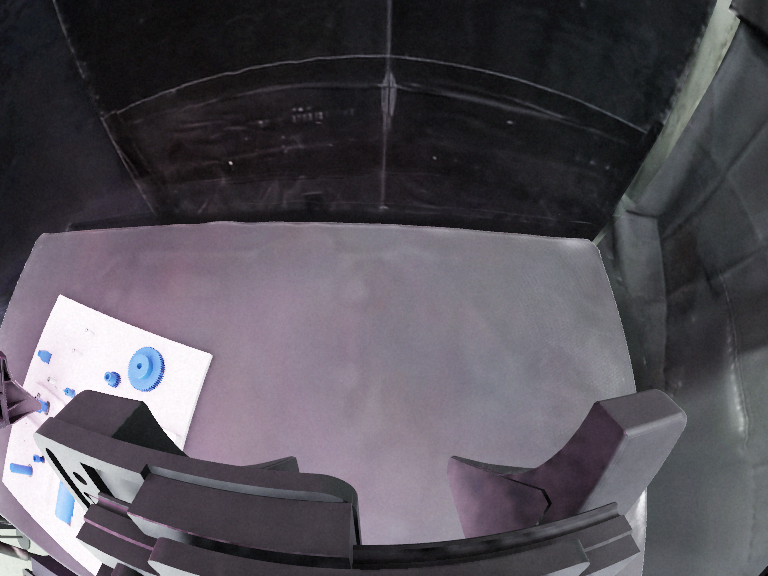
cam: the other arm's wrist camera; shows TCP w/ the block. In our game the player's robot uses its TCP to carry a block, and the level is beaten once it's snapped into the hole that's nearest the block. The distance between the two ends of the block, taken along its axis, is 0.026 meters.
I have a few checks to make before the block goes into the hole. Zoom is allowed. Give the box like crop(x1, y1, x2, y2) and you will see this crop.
crop(0, 350, 100, 450)
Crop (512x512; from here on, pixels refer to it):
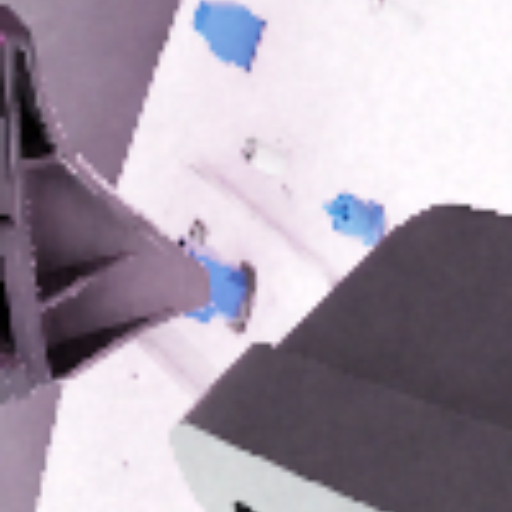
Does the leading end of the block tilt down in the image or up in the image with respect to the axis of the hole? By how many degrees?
Unclear from this view: probably between 5° up and 25° down. I'd look again from closer, or from another side.
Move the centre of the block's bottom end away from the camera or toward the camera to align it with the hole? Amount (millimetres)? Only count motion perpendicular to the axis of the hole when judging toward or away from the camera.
Hard to tell from this view: probably between 3.0 mm toward and 10.0 mm away. I'd look again from closer, or from another side.
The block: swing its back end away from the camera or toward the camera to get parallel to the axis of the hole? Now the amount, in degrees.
Unclear from this view: probably between 17° toward and 13° away. A closer look or another angle would help.
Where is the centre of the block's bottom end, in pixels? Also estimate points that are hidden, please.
[236, 296]
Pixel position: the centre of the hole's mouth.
[243, 298]
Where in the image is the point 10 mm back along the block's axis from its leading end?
[213, 288]
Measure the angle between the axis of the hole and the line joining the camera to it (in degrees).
54°
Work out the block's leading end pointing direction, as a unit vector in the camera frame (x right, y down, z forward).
[-0.03, 0.50, 0.87]
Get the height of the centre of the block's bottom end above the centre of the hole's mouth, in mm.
2.9 mm
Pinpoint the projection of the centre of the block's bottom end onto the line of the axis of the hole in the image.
[236, 295]
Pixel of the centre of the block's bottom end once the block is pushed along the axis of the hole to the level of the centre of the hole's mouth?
[242, 298]
